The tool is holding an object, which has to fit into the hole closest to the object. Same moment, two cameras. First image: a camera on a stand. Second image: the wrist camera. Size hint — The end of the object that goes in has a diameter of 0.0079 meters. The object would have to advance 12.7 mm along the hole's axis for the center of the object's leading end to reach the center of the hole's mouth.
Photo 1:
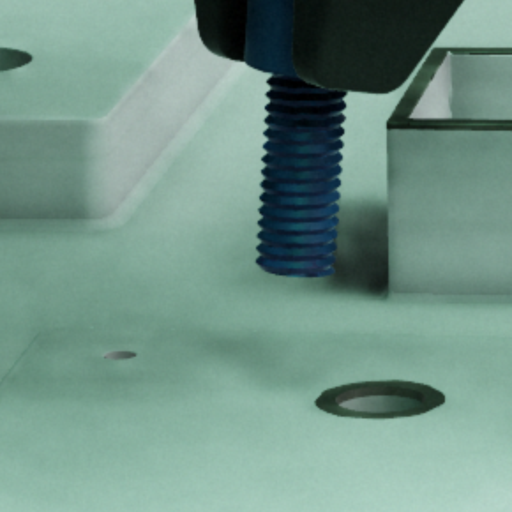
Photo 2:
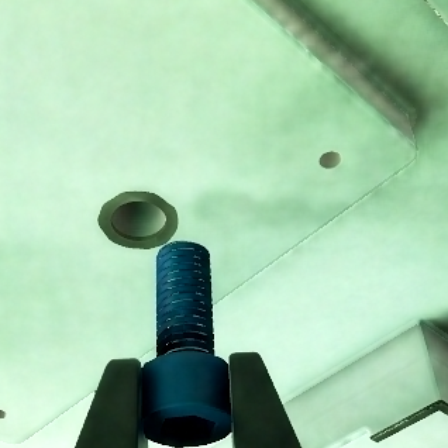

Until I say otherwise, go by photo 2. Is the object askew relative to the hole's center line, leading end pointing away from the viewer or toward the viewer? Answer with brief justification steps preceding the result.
Leading end at [183, 255]
20 mm back along its center line: [186, 374]
If it were straight, that would be at [187, 366]
The difference has a component of 8.4 px away from the viewer
At about 4.44 px/mm, that's 8.4 / 4.44 = 1.9 mm
Its rear end leans asin(1.9 / 20) = 5° that way, so its leading end points toward the viewer
Final answer: toward

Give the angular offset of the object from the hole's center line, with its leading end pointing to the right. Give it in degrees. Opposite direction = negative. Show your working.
Leading end at [183, 255]
20 mm back along its center line: [186, 374]
If it were straight, that would be at [187, 366]
The difference has a component of 1.4 px to the left
At about 7.62 px/mm, that's 1.4 / 7.62 = 0.2 mm
Its rear end leans asin(0.2 / 20) = 1° that way, so its leading end points to the right
Final answer: 1

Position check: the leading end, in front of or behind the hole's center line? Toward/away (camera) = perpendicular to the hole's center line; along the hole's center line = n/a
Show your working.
Photo 2: leading end at [183, 255], hole at [138, 221]
Photo 1: leading end at [295, 268], hole at [380, 399]
Let g be the gap along the axis, d the offset away from photo 2's camera, and s the offset to the right in photo 2
s ≈ 6.7 mm
In photo 2 it looks 4.8 mm out along the axis: 0.7 g + 0.72 d - 0.03 s = 4.8
In photo 1 it looks -8.2 mm across the axis (right is positive): 0.84 d - 0.54 s = -8.2
Solving: g = 12.8 mm, d = -5.5 mm
Final answer: in front
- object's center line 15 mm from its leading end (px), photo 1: [304, 117]
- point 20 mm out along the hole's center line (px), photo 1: [377, 201]
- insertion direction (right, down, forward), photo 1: [0.04, 0.95, 0.32]
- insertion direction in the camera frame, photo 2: [-0.09, -0.76, 0.65]
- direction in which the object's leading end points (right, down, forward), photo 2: [-0.07, -0.82, 0.57]
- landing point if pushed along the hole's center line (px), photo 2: [180, 196]
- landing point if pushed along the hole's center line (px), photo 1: [297, 393]
